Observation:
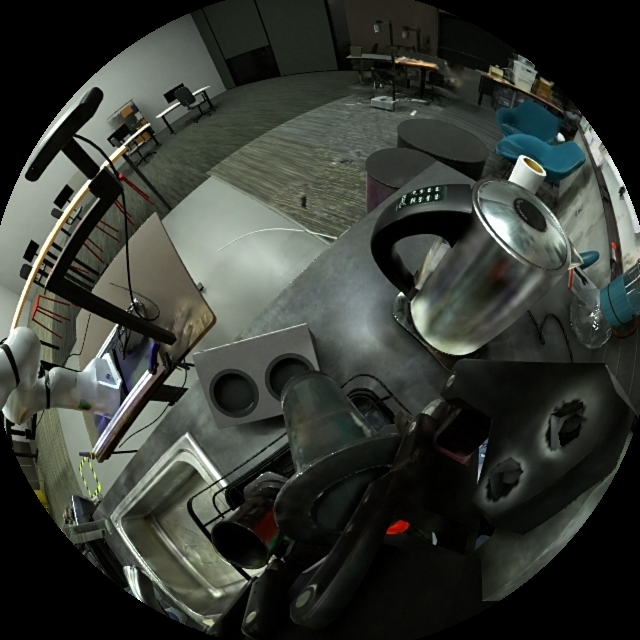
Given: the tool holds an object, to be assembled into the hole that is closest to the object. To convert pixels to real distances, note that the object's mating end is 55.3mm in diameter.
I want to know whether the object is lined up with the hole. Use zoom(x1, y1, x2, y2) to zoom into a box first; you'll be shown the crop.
zoom(180, 310, 440, 570)
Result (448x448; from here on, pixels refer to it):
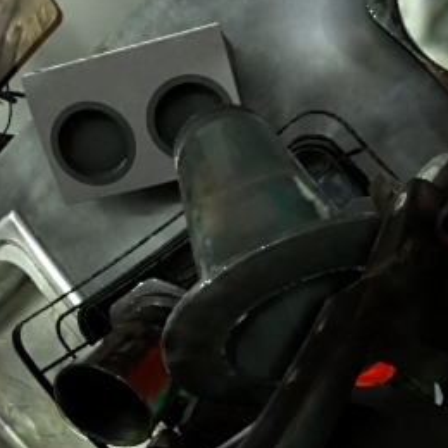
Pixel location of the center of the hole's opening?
[191, 119]
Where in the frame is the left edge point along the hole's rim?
[153, 119]
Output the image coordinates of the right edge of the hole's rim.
[228, 118]
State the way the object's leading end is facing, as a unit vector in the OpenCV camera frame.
[-0.23, -0.12, 0.97]
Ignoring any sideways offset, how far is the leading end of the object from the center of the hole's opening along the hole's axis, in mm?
Hard to tell at this size: about 85 to 116 mm. A closer look would help.
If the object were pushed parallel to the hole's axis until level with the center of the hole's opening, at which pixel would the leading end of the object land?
[209, 112]
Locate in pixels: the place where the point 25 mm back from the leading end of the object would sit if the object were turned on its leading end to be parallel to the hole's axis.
[232, 169]
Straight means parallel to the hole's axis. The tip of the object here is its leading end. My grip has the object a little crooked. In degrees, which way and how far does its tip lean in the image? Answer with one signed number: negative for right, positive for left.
3°
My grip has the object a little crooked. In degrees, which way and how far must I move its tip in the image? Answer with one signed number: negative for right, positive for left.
-3°
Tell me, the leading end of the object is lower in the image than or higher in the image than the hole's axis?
higher
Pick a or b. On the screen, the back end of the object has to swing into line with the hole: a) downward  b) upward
b
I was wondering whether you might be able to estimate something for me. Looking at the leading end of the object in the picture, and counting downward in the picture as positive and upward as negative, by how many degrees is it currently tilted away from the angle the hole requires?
-7°
